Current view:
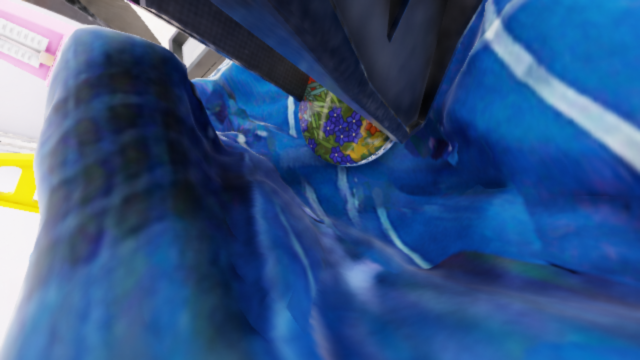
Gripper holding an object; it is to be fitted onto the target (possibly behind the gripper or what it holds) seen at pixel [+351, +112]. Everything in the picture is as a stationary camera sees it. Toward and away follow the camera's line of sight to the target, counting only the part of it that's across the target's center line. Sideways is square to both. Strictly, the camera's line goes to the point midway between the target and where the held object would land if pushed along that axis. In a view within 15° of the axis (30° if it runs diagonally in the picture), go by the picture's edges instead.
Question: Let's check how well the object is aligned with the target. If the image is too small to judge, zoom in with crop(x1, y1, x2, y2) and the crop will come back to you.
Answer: crop(260, 20, 490, 250)
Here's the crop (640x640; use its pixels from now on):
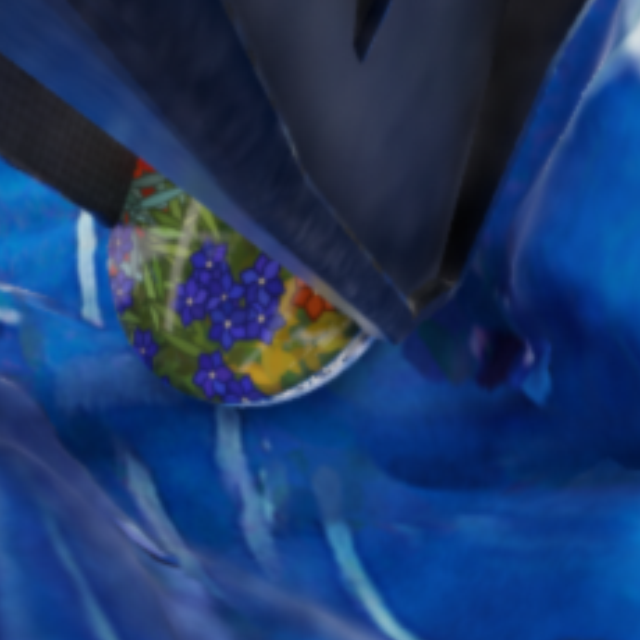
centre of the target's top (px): (254, 257)
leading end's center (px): (238, 236)
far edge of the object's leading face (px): (149, 146)
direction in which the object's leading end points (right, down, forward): [0.63, -0.04, 0.77]
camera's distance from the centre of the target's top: 9.2 cm
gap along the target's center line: 6.5 mm
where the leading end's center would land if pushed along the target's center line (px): (258, 257)
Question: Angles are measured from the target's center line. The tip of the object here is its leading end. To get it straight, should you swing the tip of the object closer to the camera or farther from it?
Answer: closer
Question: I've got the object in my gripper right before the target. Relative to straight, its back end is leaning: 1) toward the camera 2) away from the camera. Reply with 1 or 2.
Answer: 1
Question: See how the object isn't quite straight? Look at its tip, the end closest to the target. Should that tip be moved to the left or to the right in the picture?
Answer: Left
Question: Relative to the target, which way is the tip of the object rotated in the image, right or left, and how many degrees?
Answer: Right, 13.6 degrees
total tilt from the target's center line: 14.3°
